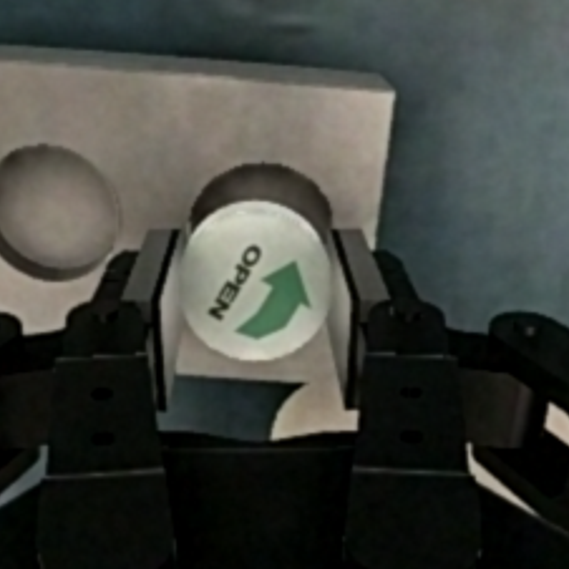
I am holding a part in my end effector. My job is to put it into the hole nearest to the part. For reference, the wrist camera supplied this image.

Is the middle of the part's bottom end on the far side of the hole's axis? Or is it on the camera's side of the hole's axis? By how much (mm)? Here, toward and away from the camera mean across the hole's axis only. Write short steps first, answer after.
Leading end at (254, 273), hole at (261, 233)
Gap along the axis ≈ 17.1 mm
Pushed straight in, it lands at (254, 244)
Its miss has a component of 10.2 px away from the camera
Scale that way ≈ 3.88 px/mm
Offset = 10.2 / 3.88 = 2.6 mm
Answer: far side, 2.6 mm
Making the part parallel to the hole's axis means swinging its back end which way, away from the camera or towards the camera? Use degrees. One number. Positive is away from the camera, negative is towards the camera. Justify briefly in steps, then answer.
Leading end at (254, 273)
10 mm back along its center line: (255, 283)
If it were straight, that would be at (255, 293)
The difference has a component of 9.4 px towards the camera
At about 4.36 px/mm, that's 9.4 / 4.36 = 2.2 mm
Its back end leans asin(2.2 / 10) = 13° that way, so its leading end points away from the camera
Answer: 13
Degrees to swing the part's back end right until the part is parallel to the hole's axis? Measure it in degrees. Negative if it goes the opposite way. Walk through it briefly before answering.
Leading end at (254, 273)
10 mm back along its center line: (255, 283)
If it were straight, that would be at (255, 293)
The difference has a component of 0.2 px right
At about 4.87 px/mm, that's 0.2 / 4.87 = 0.0 mm
Its back end leans asin(0.0 / 10) = 0° that way
Answer: 0
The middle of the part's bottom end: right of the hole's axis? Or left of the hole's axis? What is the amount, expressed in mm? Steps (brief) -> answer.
Leading end at (254, 273), hole at (261, 233)
Gap along the axis ≈ 17.1 mm
Pushed straight in, it lands at (254, 244)
Its miss has a component of 7.1 px left
Scale that way ≈ 4.19 px/mm
Offset = 7.1 / 4.19 = 1.7 mm
Answer: left, 1.7 mm
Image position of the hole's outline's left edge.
(187, 235)
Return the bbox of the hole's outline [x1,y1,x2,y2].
[187, 162, 335, 299]
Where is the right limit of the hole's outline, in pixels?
(335, 231)
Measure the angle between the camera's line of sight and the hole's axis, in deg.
21 degrees
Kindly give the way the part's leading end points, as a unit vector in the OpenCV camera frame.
[-0.04, -0.03, 1.00]
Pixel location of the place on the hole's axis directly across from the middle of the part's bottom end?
(262, 262)
